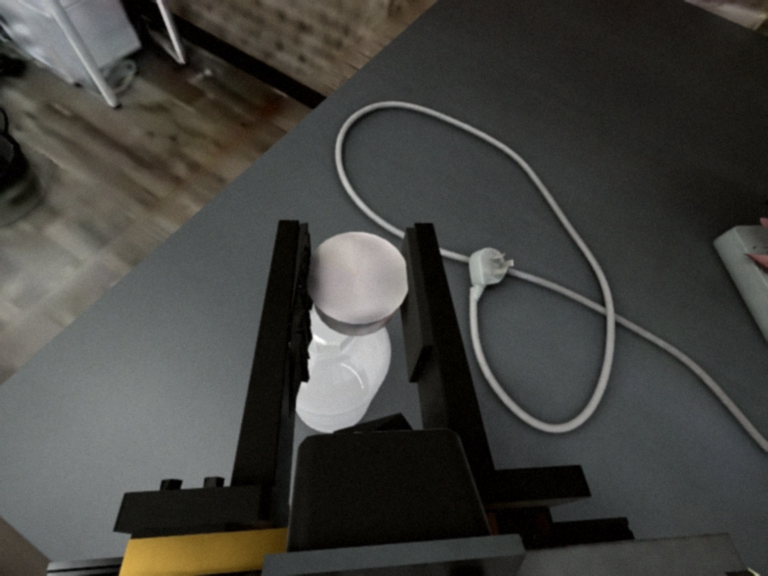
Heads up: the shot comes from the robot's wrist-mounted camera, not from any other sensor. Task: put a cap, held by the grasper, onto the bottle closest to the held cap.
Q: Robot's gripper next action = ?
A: Move the cap 11 mm left and 3 mm to the far side. Then push it straight on.
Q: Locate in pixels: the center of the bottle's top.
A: x=328, y=318
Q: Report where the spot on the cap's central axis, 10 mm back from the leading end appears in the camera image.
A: x=357, y=284
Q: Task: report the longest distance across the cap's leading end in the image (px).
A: 85
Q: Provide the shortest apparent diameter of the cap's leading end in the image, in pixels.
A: 77
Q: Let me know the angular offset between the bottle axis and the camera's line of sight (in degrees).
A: 20.8
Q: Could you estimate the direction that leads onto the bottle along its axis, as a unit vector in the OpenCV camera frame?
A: [-0.11, 0.43, 0.90]
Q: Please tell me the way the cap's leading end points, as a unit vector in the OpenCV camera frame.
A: [-0.11, 0.44, 0.89]
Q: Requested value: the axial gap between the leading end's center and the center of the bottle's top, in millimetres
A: 32
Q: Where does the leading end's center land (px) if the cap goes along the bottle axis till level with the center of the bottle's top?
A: x=352, y=325
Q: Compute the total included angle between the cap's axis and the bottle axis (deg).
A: 0.7
